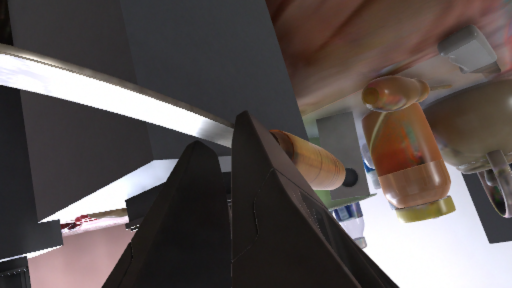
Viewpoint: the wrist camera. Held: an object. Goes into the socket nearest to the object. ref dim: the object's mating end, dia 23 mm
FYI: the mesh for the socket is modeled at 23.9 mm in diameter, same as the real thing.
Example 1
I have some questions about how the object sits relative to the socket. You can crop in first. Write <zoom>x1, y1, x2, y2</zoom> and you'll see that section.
<zoom>270, 110, 380, 220</zoom>
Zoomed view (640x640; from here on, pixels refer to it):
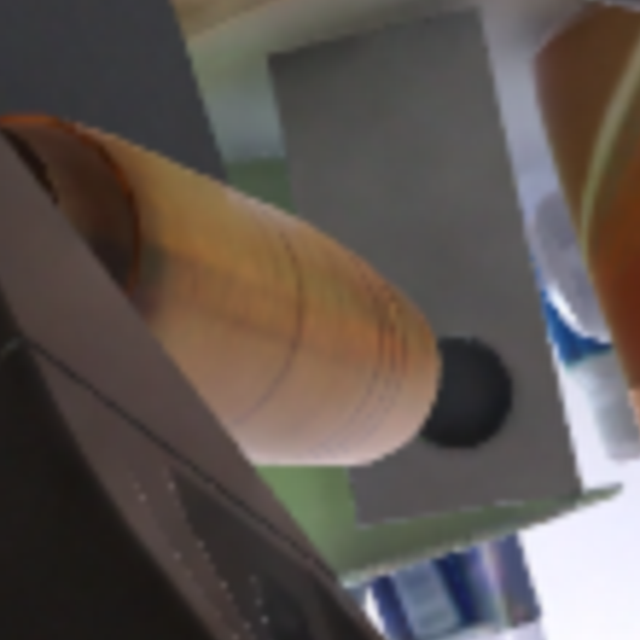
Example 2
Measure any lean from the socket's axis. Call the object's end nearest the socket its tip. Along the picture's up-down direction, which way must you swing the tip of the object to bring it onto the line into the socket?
Upward
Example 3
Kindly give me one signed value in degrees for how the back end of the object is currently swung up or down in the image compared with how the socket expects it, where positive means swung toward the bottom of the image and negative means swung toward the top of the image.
-4°
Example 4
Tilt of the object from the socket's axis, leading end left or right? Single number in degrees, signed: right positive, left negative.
10
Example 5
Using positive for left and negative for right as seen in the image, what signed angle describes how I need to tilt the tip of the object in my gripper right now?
10°
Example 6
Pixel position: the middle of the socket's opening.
[451, 391]
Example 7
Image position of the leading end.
[343, 368]
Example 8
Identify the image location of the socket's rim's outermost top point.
[449, 332]
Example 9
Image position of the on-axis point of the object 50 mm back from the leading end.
[180, 310]
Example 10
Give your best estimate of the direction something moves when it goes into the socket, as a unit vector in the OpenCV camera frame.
[0.31, 0.11, 0.94]
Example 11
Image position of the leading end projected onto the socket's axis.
[346, 365]
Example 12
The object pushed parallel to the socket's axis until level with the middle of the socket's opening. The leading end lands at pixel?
[449, 393]
